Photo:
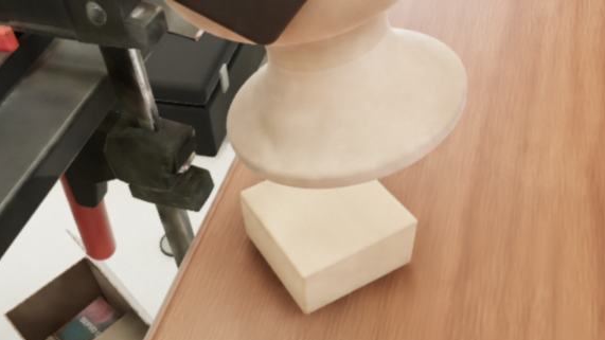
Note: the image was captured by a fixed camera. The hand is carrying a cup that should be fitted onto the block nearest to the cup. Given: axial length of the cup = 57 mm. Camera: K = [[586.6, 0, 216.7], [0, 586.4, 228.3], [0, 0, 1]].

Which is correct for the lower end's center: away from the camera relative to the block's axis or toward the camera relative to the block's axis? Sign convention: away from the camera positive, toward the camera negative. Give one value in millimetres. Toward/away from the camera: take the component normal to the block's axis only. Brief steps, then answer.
Lower end at (341, 110), block at (324, 204)
Gap along the axis ≈ 29.7 mm
Pushed straight on, it lands at (339, 218)
Its miss has a component of 14.0 px toward the camera
Scale that way ≈ 3.39 px/mm
Offset = 14.0 / 3.39 = 4.1 mm
Answer: -4.1

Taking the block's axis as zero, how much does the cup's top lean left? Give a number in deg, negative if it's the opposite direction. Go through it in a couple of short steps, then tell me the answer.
Lower end at (341, 110)
20 mm back along its center line: (319, 9)
If it were straight, that would be at (344, 8)
The difference has a component of 24.7 px left
At about 6.57 px/mm, that's 24.7 / 6.57 = 3.8 mm
Its top leans asin(3.8 / 20) = 11° that way, so its lower end points right
Answer: 11

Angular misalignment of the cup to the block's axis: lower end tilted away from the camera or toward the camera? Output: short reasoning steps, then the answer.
If it were straight, the cup would be seen about 51° from end-on
It's seen about 54° from end-on
Its top leans 54 - 51 = 3° away from the camera, so its lower end points toward the camera
Answer: Toward

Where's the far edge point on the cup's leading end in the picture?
(342, 48)

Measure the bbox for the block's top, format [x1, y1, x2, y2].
[237, 143, 420, 278]

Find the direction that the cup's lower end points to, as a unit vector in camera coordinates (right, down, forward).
[0.32, 0.66, 0.68]
